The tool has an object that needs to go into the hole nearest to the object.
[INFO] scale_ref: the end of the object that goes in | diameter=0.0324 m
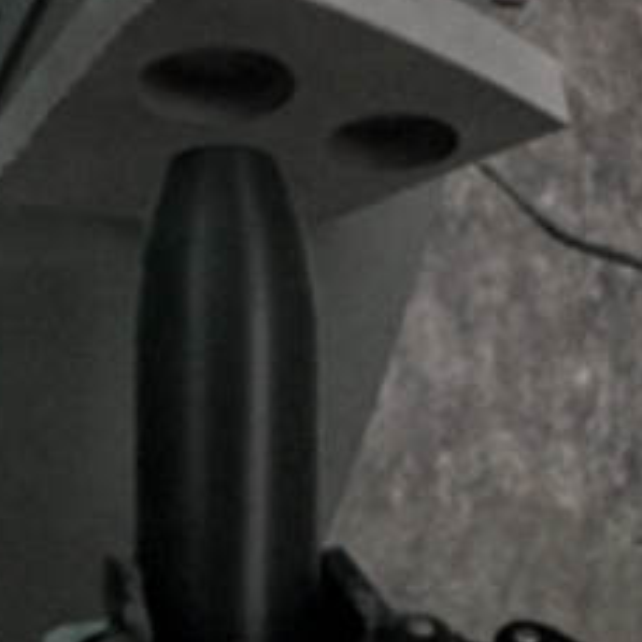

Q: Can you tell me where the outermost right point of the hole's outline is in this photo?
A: (296, 86)
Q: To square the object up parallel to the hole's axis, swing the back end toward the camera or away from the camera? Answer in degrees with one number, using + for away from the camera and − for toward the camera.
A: -4
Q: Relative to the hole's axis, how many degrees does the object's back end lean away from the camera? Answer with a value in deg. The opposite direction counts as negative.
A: 4
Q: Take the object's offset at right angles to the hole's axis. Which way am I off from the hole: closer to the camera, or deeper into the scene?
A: Deeper into the scene.
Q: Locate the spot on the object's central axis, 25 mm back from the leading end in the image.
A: (225, 270)
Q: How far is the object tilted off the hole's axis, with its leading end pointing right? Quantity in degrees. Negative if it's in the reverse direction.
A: 1
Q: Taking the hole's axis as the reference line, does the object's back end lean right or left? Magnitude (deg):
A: 1° left
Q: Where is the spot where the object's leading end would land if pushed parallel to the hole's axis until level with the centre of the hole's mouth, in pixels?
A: (218, 93)
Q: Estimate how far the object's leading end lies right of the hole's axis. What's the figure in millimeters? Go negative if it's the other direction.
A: 0.6
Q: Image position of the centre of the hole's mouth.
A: (215, 88)
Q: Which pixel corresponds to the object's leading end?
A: (221, 160)
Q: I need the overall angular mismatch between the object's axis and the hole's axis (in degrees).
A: 4
